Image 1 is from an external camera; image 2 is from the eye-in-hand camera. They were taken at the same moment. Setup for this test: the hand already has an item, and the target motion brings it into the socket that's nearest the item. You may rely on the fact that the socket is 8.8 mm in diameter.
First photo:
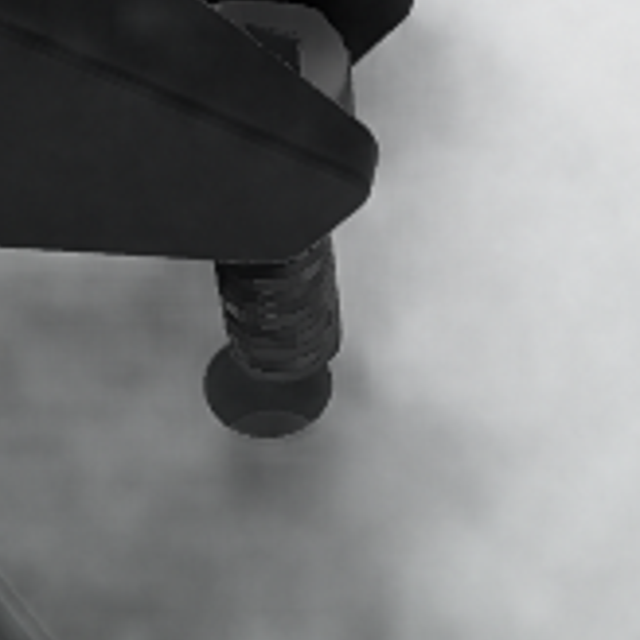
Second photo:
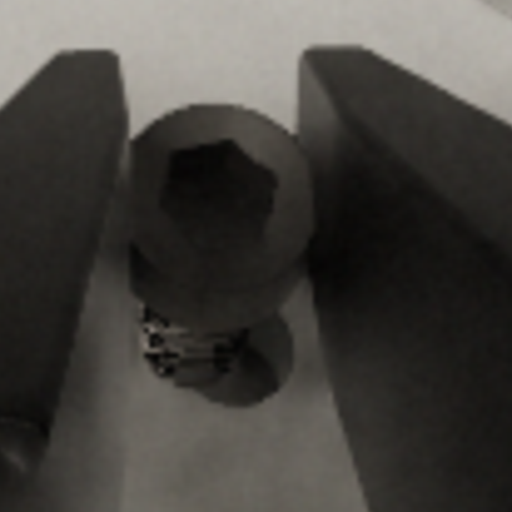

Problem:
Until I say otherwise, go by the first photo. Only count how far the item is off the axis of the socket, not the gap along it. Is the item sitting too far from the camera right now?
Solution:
Yes

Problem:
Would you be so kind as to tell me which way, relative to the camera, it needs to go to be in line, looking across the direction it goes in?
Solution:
Toward the camera

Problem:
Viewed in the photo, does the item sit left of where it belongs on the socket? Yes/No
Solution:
No

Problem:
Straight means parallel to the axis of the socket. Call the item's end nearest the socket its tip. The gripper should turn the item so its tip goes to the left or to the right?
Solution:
So the tip goes to the left.
